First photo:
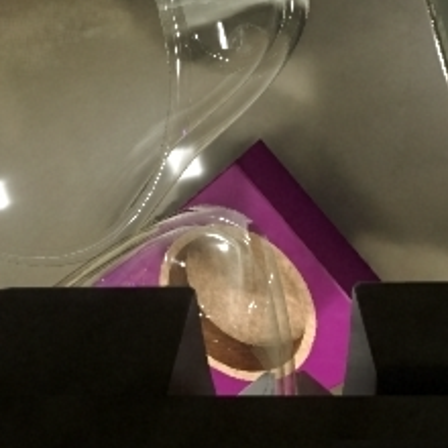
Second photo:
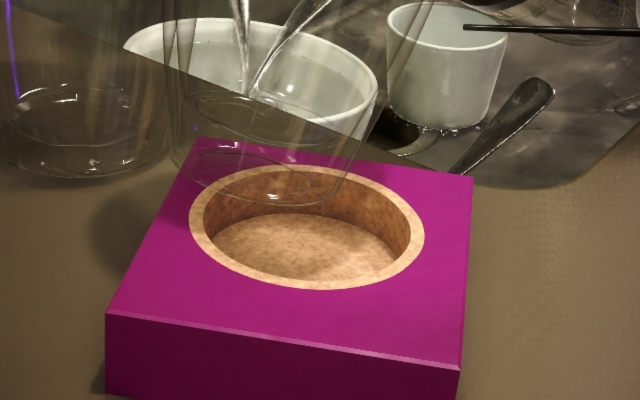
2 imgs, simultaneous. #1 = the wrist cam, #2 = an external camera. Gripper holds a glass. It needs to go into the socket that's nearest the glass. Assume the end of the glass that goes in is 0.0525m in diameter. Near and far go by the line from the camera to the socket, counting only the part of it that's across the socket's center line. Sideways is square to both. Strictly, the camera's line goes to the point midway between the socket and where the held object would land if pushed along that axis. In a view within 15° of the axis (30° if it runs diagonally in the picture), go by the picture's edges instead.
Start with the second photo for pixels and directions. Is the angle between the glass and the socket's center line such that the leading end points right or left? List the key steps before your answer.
Leading end at (251, 176)
30 mm back along its center line: (276, 71)
If it were straight, that would be at (259, 75)
The difference has a component of 16.8 px right
At about 3.82 px/mm, that's 16.8 / 3.82 = 4.4 mm
Its back end leans asin(4.4 / 30) = 8° that way, so its leading end points left
Answer: left
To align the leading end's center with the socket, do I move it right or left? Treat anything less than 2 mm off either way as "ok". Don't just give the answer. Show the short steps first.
Leading end at (251, 176), socket at (307, 222)
Gap along the axis ≈ 5.8 mm
Pushed straight in, it lands at (250, 194)
Its miss has a component of 58.6 px left
Scale that way ≈ 3.69 px/mm
Offset = 58.6 / 3.69 = 15.9 mm
Answer: right
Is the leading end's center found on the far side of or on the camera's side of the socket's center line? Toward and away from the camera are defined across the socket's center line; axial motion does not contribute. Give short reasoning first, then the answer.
The second photo: leading end at (251, 176), socket at (307, 222)
The first photo: leading end at (213, 262), socket at (233, 304)
Let g be the gap along the axis, d the offset away from the second photo's camera, and s the offset to the right in the second photo
s ≈ -15.9 mm
In the second photo it looks 10.9 mm out along the axis: 0.85 g + 0.52 d + 0.02 s = 10.9
In the first photo it looks -6.3 mm out along the axis: 0.67 g - 0.73 d + 0.1 s = -6.3
Solving: g = 5.9 mm, d = 11.9 mm
Answer: far side
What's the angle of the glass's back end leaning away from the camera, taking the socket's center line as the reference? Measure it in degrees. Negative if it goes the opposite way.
10
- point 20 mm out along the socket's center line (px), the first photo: (209, 338)
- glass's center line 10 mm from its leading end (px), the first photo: (206, 277)
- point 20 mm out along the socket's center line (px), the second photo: (313, 156)
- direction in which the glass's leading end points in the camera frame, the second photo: [-0.24, 0.91, 0.34]
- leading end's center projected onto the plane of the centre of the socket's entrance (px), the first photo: (220, 254)
